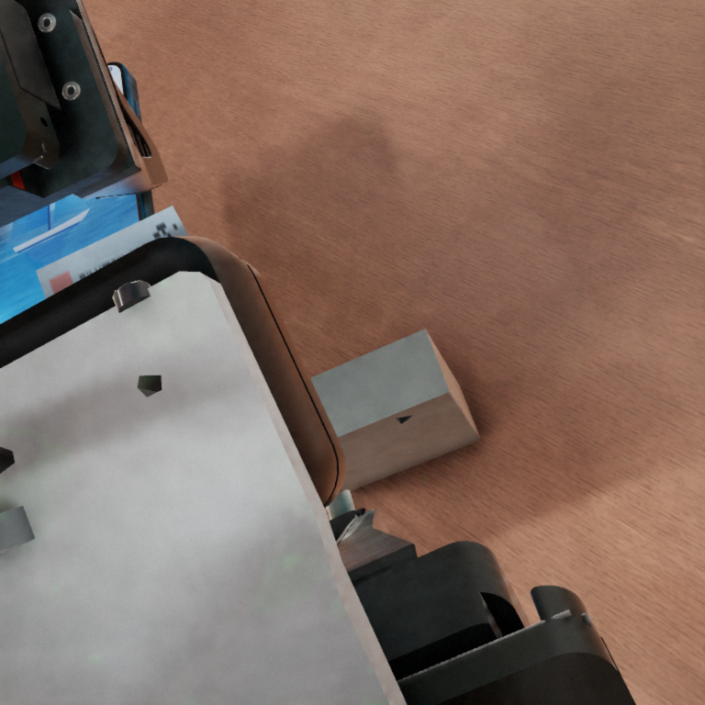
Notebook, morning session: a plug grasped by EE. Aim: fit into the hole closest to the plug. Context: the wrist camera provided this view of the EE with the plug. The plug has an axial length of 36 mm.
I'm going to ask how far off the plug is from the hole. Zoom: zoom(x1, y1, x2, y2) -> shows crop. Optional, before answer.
zoom(230, 420, 400, 590)
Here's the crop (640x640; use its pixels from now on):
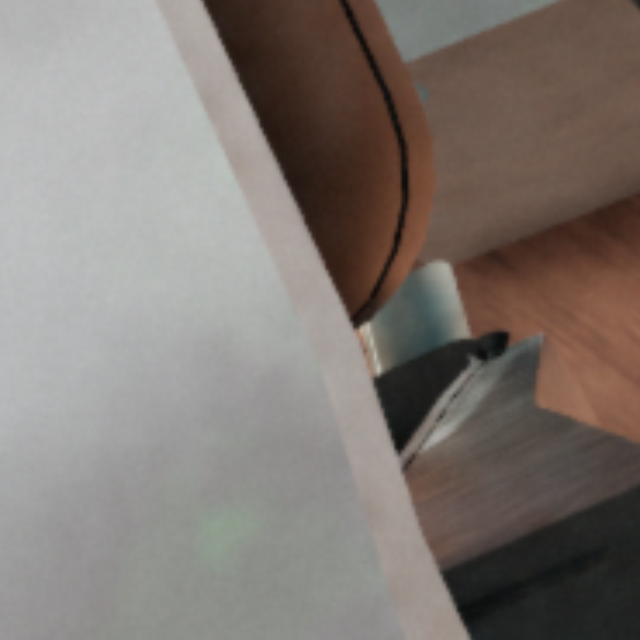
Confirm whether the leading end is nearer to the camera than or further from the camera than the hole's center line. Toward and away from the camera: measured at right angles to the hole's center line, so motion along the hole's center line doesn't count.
nearer
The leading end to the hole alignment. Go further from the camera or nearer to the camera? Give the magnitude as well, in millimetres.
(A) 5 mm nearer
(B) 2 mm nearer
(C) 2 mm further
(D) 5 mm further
C
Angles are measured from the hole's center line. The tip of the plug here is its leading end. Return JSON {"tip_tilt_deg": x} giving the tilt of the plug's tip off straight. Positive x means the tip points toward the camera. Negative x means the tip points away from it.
{"tip_tilt_deg": -13}
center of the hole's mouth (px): (359, 114)
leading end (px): (402, 283)
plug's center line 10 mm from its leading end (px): (432, 395)
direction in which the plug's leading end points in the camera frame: [-0.25, -0.72, 0.65]
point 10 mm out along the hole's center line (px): (390, 226)
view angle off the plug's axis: 60 degrees
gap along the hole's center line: 15 mm
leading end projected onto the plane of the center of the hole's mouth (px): (353, 105)
